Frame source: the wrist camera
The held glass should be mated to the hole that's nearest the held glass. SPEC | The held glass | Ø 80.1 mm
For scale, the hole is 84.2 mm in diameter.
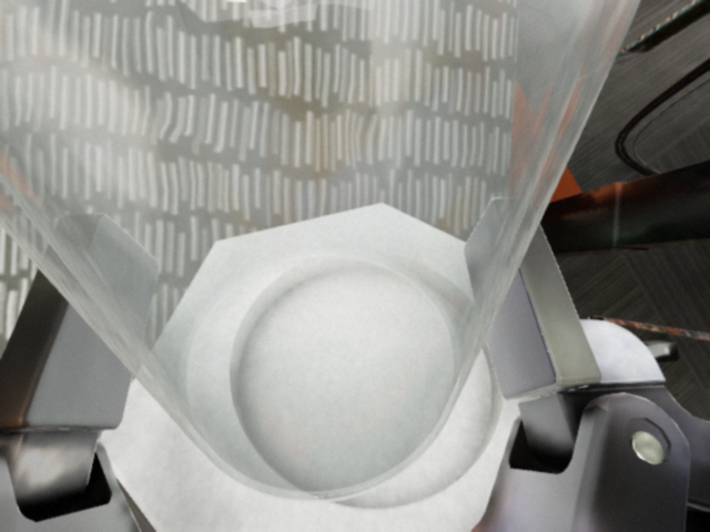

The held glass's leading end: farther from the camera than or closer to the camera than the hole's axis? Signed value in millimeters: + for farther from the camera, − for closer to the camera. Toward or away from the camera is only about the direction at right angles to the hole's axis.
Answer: -2

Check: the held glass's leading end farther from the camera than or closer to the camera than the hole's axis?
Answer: closer

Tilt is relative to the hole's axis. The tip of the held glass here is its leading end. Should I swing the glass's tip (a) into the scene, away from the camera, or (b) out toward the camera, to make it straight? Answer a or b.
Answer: a

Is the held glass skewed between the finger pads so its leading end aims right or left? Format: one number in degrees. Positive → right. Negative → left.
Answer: 0

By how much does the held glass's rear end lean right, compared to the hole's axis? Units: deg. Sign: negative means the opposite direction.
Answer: -2

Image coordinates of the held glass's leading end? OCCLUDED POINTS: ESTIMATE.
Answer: (323,343)

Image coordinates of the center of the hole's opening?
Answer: (367,344)

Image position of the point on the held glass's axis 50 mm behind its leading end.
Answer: (308,205)

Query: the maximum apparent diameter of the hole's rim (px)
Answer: 276 px

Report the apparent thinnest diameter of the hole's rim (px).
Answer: 255 px

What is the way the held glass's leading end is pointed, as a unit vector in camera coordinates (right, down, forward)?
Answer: [-0.01, 0.71, 0.70]

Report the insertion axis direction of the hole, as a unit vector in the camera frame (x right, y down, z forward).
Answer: [-0.05, 0.67, 0.74]

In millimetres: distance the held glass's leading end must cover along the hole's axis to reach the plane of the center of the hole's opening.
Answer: 4 mm

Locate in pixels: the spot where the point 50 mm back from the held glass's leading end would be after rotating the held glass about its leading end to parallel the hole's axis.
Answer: (316,215)

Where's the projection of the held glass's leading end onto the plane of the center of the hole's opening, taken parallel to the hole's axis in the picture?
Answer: (324,349)
